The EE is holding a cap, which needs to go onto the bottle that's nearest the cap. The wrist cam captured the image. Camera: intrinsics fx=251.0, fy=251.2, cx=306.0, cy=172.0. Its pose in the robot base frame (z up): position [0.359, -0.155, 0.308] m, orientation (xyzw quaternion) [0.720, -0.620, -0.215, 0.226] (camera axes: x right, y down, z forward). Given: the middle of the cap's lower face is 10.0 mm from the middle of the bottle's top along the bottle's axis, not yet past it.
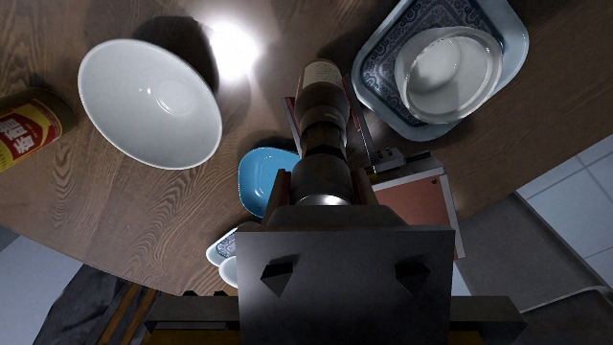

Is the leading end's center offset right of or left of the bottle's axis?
Left

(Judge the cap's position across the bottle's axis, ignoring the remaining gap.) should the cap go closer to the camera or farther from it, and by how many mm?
closer to the camera, 1.9 mm

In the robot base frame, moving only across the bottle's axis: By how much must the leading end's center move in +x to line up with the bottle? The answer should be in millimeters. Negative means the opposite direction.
2.3

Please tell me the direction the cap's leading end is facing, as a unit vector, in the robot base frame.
[0.04, 0.02, -1.00]

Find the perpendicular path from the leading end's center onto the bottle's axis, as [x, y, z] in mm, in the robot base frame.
[2.3, -1.8, 0.0]

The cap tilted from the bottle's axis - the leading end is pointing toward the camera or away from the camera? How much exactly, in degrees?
3 degrees toward

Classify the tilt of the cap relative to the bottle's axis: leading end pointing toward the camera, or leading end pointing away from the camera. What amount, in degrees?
3 degrees toward
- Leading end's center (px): (320, 177)
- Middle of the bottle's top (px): (324, 163)
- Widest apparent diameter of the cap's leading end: 59 px
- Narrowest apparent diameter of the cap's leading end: 45 px
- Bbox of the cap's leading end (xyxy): [291, 153, 350, 198]
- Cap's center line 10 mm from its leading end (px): (321, 190)
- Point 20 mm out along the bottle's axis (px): (325, 186)
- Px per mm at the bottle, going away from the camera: 1.5
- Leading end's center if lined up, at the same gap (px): (324, 174)
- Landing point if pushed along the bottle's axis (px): (320, 166)
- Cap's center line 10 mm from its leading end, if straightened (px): (320, 190)
